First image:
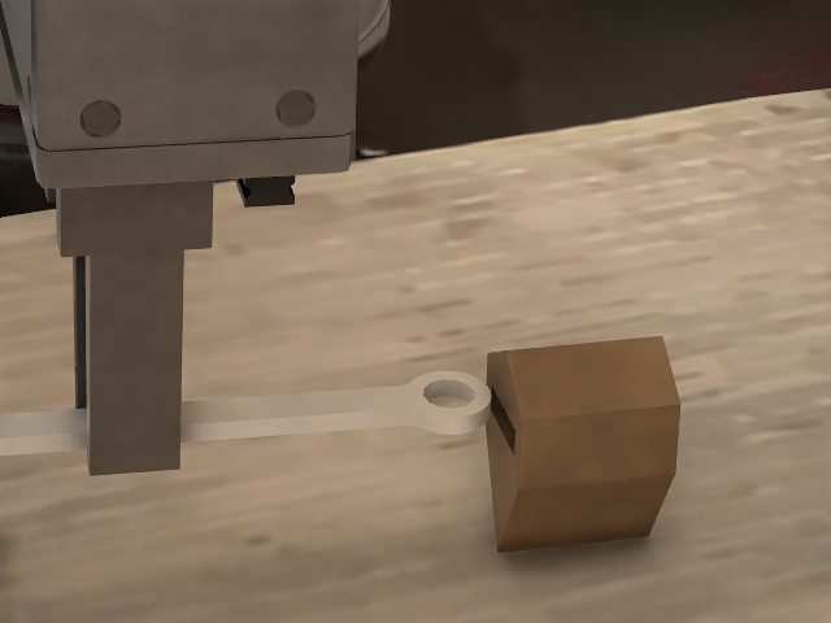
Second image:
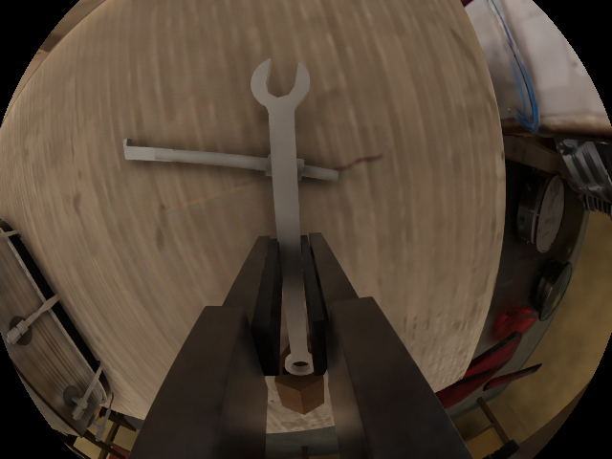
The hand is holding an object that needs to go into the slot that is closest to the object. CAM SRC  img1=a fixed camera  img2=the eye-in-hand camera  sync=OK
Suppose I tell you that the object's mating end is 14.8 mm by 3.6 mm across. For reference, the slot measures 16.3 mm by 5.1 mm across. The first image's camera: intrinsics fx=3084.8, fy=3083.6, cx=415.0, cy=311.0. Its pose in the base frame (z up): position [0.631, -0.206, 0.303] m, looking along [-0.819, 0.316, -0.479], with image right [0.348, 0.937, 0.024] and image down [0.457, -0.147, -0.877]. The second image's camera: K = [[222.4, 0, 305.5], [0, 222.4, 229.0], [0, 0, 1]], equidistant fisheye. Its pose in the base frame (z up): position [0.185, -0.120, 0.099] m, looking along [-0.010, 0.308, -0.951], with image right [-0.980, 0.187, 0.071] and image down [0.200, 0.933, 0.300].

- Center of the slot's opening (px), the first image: (502, 420)
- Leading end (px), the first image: (489, 399)
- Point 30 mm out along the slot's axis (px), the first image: (335, 436)
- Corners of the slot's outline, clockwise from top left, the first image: (491, 384), (515, 430), (514, 456), (490, 409)
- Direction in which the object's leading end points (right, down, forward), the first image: [0.98, -0.07, 0.21]
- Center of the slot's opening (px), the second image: (298, 369)
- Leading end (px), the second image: (301, 372)
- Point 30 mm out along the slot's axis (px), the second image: (292, 329)
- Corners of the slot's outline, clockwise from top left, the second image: (282, 367), (313, 364), (314, 372), (282, 374)
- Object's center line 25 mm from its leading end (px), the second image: (297, 340)
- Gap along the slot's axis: 2 mm
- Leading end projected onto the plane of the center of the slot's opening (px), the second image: (302, 374)
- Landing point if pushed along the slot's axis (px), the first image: (501, 398)
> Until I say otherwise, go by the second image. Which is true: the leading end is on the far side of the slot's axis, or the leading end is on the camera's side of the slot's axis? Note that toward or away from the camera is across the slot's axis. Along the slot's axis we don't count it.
Camera's side
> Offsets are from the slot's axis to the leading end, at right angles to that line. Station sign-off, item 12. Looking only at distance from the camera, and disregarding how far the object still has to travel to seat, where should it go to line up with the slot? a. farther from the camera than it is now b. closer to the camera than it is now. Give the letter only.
a
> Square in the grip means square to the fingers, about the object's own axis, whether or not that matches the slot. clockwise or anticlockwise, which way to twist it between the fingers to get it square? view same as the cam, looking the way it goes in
anticlockwise
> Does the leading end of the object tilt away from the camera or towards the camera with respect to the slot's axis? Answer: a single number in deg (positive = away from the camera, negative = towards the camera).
1.0
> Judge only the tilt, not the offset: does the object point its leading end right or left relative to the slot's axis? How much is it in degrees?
0.7 degrees left
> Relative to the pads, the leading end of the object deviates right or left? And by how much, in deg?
0.3 degrees right
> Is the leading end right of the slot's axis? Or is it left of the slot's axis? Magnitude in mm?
1 mm right
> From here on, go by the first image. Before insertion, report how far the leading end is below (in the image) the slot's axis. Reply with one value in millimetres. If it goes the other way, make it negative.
-4
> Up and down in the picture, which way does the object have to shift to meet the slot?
Down
